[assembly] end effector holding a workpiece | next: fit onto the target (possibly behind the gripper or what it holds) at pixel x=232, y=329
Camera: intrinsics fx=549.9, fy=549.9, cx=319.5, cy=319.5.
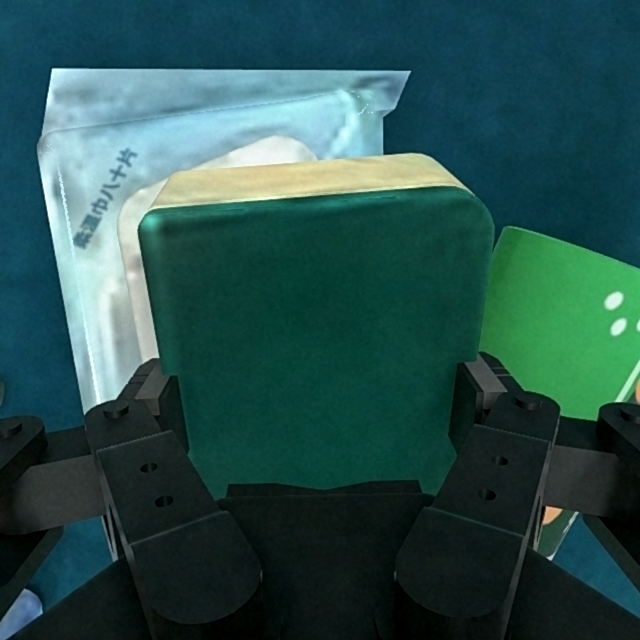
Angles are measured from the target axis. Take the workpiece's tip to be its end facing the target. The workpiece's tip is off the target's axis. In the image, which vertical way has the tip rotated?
Up
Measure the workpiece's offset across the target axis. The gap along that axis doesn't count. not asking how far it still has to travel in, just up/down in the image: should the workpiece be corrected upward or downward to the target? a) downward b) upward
a
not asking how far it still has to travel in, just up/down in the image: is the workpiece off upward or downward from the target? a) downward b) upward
b
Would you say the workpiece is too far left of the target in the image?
No
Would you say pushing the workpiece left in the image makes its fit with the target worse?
No
